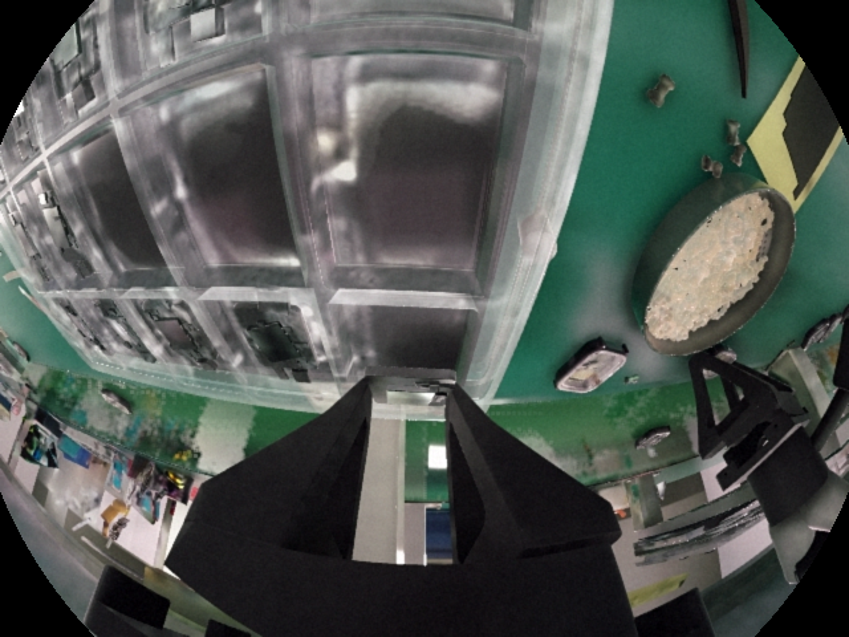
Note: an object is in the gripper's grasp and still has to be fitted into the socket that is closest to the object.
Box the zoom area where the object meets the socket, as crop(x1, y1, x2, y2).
crop(270, 210, 550, 490)
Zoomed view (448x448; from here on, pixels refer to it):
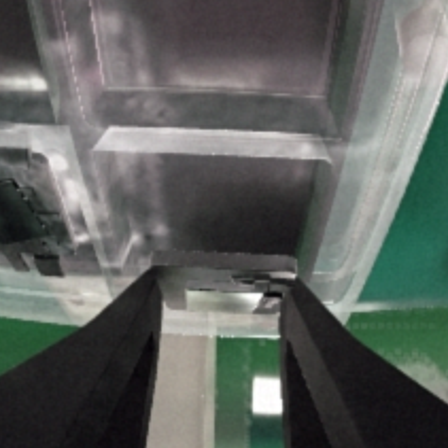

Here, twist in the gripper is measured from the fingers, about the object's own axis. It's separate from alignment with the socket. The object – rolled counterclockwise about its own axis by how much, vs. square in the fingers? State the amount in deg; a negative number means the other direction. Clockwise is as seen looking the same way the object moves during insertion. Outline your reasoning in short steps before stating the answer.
Across its leading end, its midline runs from (159, 276) to (286, 282)
Square in the fingers, that would run from (159, 276) to (286, 283)
So it's rolled about 1° counterclockwise
=> 1

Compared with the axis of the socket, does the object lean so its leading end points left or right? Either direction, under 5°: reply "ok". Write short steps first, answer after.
Leading end at (223, 280)
10 mm back along its center line: (221, 323)
If it were straight, that would be at (221, 319)
The difference has a component of 0.3 px left
At about 4.58 px/mm, that's 0.3 / 4.58 = 0.1 mm
Its back end leans asin(0.1 / 10) = 1° that way, so its leading end points right
=> ok

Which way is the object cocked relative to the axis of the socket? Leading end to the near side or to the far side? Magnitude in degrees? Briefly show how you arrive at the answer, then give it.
Leading end at (223, 280)
10 mm back along its center line: (221, 323)
If it were straight, that would be at (221, 319)
The difference has a component of 5.0 px to the far side
At about 2.01 px/mm, that's 5.0 / 2.01 = 2.5 mm
Its back end leans asin(2.5 / 10) = 14° that way, so its leading end points to the near side
=> near side, 14°
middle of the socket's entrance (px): (213, 254)
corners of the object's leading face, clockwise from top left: (148, 248), (298, 255), (278, 303), (167, 297)
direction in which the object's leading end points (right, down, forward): [0.03, -0.88, 0.48]
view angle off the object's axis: 73°
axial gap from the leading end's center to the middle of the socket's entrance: 5.7 mm
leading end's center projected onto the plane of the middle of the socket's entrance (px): (223, 259)
